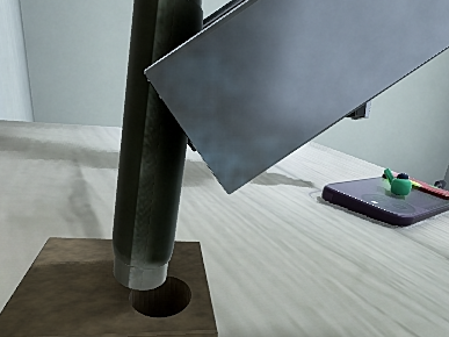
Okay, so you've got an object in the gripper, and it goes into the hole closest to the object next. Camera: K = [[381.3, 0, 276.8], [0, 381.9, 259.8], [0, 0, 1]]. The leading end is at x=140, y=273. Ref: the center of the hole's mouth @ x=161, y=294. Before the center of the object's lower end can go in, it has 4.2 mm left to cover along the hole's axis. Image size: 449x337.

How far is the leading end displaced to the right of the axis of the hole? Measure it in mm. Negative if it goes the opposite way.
-5
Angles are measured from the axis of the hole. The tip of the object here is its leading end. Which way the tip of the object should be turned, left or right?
It should be turned to the right.
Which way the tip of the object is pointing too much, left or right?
It points too much to the left.
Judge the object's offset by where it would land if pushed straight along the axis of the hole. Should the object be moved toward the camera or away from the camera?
toward the camera
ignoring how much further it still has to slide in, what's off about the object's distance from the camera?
it's too far
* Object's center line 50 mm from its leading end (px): x=169, y=25
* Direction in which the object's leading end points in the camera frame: [-0.24, 0.89, 0.39]
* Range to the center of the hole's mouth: 9.2 cm
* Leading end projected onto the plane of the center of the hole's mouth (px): x=140, y=289
